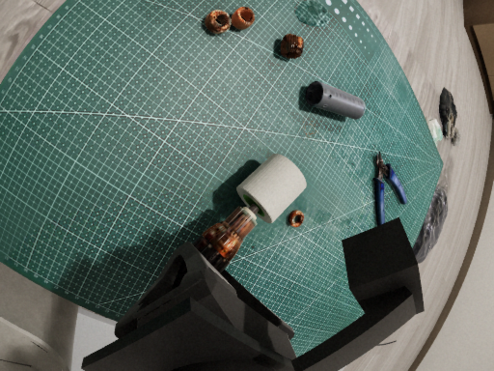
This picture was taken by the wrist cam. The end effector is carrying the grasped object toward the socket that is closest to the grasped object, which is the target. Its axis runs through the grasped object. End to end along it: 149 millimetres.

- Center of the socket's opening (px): [253, 205]
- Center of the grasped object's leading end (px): [255, 206]
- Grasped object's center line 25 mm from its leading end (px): [232, 230]
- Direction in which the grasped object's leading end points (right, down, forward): [0.69, -0.68, 0.24]
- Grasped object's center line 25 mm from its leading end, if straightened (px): [232, 229]
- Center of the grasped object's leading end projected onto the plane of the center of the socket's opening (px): [257, 205]
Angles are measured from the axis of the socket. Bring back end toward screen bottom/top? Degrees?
Toward screen top, 2°
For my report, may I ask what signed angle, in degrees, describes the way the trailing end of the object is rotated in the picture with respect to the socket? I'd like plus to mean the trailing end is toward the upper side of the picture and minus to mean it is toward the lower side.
-2°
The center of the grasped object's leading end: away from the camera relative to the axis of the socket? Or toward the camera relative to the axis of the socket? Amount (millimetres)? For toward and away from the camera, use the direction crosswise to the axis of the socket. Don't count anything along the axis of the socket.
Unclear from this view: somewhere between 19.0 mm toward and 4.0 mm toward. I'd look again from closer, or from another side.
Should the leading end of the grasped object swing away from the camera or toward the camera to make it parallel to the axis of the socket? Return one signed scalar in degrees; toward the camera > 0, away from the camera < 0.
-1
